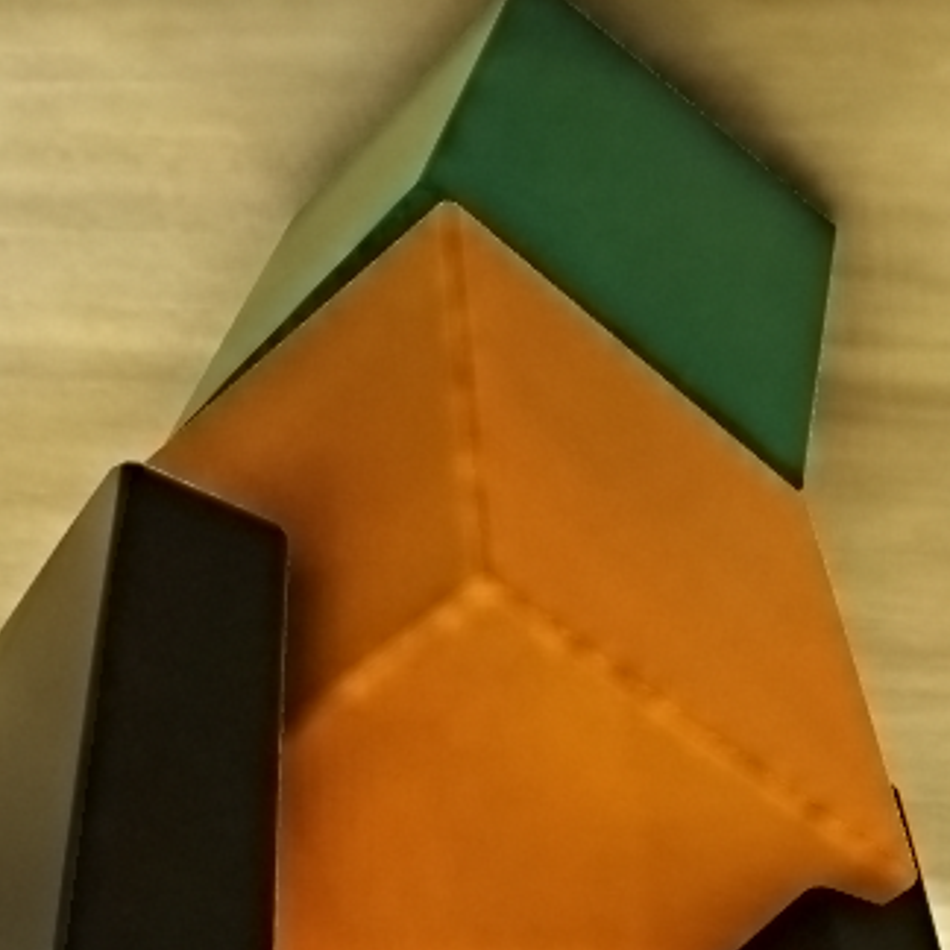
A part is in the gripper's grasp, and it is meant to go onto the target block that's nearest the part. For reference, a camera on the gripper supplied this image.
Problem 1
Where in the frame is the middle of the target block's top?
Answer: [466, 476]
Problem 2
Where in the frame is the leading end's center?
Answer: [446, 509]
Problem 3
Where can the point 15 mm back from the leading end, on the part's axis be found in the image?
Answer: [463, 727]
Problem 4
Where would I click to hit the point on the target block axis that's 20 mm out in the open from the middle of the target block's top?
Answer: [365, 753]
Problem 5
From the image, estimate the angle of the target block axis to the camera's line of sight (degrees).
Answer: 42
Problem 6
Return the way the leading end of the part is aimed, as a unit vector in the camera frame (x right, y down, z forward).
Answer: [-0.06, -0.52, 0.85]
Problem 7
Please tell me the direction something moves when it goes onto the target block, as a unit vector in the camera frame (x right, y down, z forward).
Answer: [0.23, -0.52, 0.82]
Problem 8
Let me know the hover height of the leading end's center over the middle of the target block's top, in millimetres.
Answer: 5.3
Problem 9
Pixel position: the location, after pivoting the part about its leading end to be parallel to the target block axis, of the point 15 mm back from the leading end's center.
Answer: [366, 724]
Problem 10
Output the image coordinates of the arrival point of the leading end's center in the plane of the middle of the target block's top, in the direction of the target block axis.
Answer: [470, 444]
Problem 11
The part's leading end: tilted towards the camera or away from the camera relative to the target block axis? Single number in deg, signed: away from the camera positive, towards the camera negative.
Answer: 5
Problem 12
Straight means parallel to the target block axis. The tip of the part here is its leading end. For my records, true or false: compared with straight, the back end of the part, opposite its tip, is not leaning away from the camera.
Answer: True
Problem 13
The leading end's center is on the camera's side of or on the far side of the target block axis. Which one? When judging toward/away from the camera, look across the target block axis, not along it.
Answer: Camera's side
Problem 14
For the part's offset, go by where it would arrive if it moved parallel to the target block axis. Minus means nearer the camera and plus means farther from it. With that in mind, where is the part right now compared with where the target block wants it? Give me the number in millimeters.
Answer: -2.2 mm
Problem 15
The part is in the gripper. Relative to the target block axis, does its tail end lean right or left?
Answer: Right
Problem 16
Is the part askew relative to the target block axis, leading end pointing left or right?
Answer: Left
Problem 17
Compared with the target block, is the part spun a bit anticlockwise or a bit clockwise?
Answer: clockwise
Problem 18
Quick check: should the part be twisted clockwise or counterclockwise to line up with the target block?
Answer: counterclockwise
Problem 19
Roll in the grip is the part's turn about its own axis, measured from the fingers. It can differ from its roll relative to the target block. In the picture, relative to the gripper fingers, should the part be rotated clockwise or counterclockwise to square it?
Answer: It should be rotated counterclockwise.
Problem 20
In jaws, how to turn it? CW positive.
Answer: -13°
